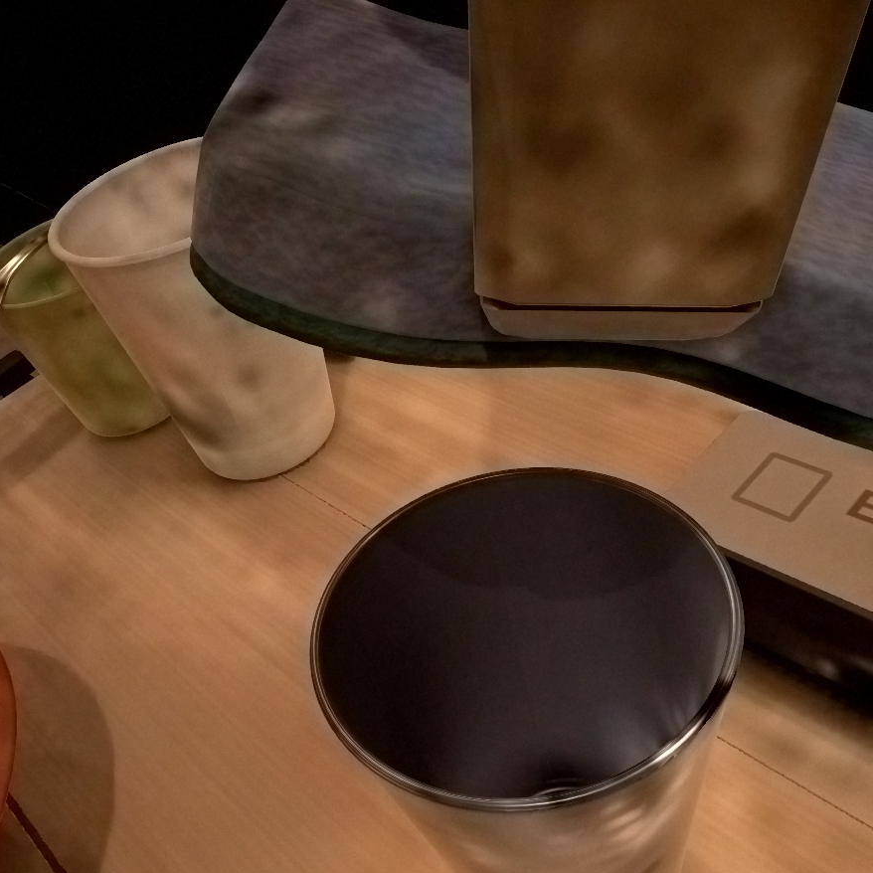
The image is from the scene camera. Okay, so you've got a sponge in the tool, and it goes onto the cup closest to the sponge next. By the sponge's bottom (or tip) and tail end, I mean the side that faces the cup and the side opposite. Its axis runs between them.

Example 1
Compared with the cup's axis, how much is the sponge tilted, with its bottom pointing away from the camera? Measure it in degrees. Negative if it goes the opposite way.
2

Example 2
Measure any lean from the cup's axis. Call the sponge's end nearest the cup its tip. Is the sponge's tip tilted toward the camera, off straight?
No.

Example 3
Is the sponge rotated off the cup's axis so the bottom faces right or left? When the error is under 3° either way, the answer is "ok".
left

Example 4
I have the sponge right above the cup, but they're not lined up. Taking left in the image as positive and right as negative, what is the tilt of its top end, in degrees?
-24°

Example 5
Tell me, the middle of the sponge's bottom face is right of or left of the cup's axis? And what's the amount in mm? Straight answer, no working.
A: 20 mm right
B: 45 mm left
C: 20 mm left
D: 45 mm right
A

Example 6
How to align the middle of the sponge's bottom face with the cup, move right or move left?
left

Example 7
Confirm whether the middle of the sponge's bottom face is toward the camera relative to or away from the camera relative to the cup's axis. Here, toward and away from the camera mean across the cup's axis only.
away

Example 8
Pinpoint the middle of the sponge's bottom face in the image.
[581, 261]

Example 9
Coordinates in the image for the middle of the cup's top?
[513, 611]

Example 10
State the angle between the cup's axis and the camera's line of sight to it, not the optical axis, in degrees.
40°

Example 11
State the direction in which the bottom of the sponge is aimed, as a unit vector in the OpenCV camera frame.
[-0.15, 0.68, 0.71]

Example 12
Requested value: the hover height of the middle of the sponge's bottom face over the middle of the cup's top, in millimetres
49 mm

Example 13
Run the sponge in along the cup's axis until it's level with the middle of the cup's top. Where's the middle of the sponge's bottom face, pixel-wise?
[606, 486]
